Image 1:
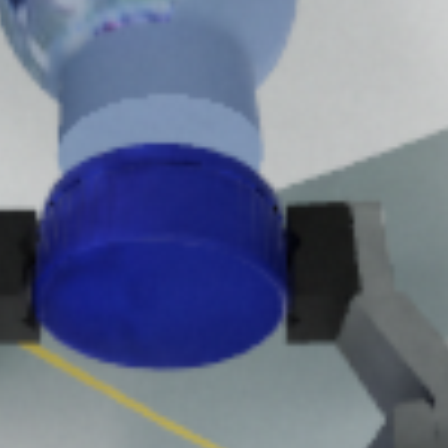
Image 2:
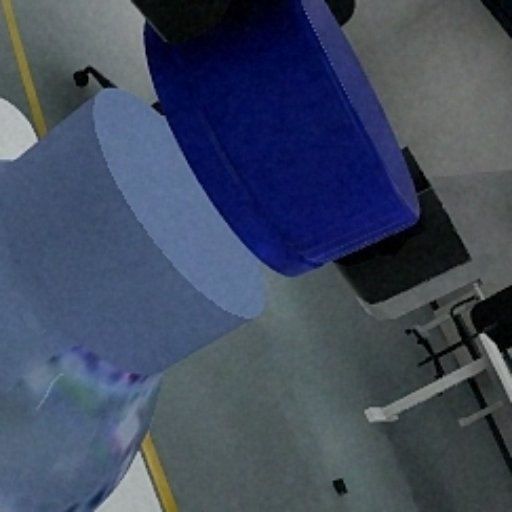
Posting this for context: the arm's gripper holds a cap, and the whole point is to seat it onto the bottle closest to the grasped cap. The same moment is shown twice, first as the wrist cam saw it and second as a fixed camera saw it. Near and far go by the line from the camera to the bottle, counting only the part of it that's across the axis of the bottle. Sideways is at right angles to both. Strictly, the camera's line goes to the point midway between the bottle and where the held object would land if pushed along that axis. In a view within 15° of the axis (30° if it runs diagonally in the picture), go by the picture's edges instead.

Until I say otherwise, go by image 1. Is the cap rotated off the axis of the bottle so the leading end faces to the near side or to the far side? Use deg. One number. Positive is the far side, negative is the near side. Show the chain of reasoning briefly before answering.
If it were straight, the cap would be seen about 59° from end-on
It's seen about 52° from end-on
Its tail end leans 59 - 52 = 7° to the near side, so its leading end points to the far side
=> +7

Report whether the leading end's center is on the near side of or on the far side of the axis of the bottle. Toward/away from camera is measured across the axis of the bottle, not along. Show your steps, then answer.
Image 1: leading end at (162, 224), bottle at (161, 161)
Image 2: leading end at (234, 137), bottle at (187, 197)
Let g be the gap along the axis, d the offset away from image 1's camera, and s the offset to the right in image 1
s ≈ -0.5 mm
In image 1 it looks 10.5 mm out along the axis: 0.81 g + 0.58 d = 10.5
In image 2 it looks -3.2 mm across the axis (down is positive): -0.54 d - 0.84 s = -3.2
Solving: g = 8.2 mm, d = 6.7 mm
=> far side

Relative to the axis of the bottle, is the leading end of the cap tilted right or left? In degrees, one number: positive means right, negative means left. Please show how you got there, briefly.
Leading end at (162, 224)
10 mm back along its center line: (161, 273)
If it were straight, that would be at (166, 277)
The difference has a component of 4.1 px left
At about 6.26 px/mm, that's 4.1 / 6.26 = 0.7 mm
Its tail end leans asin(0.7 / 10) = 4° that way, so its leading end points right
=> +4
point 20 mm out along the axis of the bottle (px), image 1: (168, 267)
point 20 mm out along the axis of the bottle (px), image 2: (319, 110)
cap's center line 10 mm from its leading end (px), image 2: (301, 103)
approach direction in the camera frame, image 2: [-0.80, 0.46, 0.38]
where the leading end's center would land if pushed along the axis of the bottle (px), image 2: (185, 170)
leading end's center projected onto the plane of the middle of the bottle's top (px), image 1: (159, 184)

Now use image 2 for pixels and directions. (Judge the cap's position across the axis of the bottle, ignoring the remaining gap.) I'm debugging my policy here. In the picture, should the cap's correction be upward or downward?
Downward

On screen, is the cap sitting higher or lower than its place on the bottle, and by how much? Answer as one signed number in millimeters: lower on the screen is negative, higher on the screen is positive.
+3.1 mm
